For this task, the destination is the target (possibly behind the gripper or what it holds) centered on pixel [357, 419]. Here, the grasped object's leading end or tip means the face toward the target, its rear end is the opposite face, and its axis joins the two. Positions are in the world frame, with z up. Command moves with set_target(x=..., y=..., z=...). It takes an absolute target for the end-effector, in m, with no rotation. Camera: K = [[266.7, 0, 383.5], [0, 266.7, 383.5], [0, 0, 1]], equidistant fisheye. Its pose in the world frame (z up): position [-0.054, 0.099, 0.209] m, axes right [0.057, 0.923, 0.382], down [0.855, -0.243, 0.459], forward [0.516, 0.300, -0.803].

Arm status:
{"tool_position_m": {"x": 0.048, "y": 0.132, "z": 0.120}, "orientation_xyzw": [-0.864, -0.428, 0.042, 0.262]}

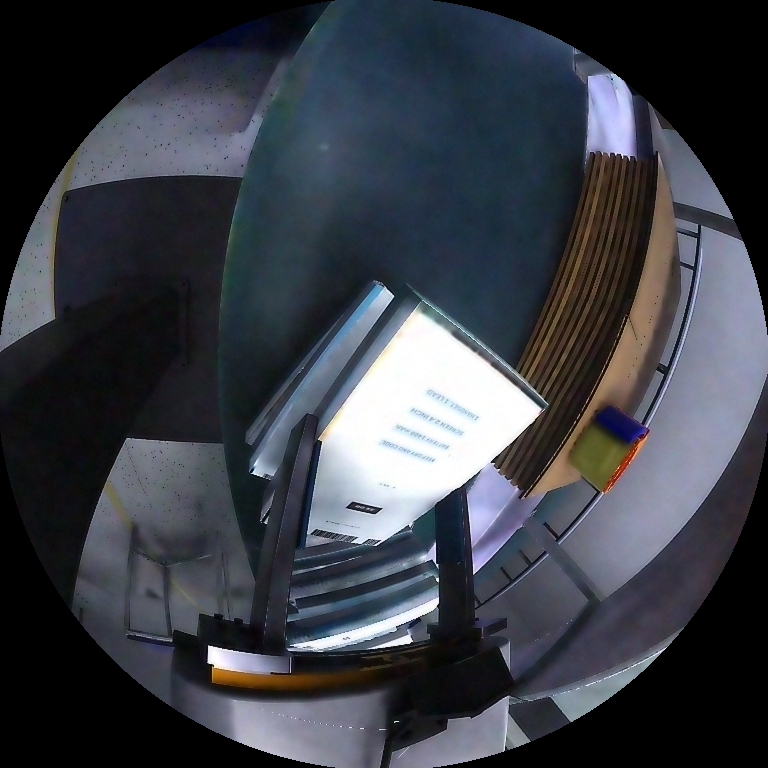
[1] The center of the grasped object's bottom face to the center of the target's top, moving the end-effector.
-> set_target(x=0.056, y=0.129, z=0.081)
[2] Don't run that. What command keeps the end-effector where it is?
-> set_target(x=0.048, y=0.132, z=0.120)
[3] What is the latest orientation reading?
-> [-0.864, -0.428, 0.042, 0.262]
